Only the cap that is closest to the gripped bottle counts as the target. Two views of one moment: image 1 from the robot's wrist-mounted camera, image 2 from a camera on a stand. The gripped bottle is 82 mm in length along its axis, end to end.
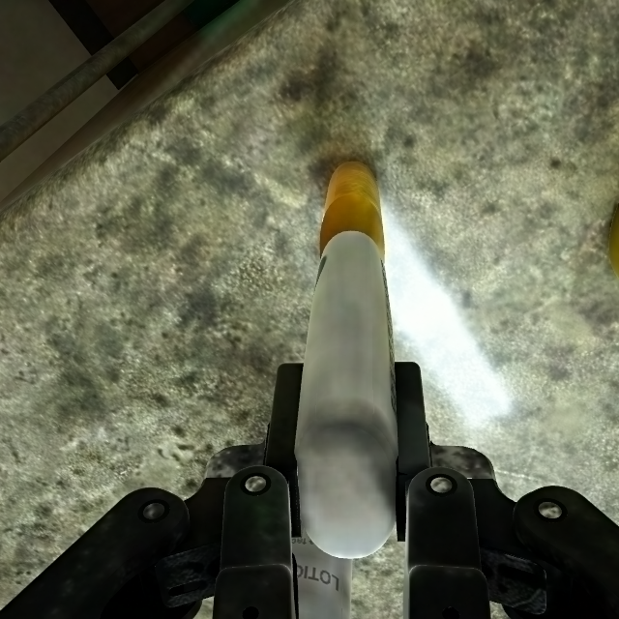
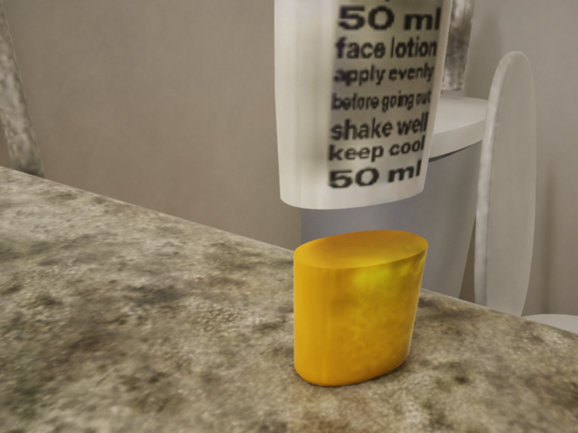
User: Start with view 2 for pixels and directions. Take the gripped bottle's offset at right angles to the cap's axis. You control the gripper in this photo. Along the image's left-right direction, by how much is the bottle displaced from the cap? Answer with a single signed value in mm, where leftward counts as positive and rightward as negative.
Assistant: +3.4 mm
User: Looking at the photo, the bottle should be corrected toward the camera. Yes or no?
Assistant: No
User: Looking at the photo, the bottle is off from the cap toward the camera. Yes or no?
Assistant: Yes
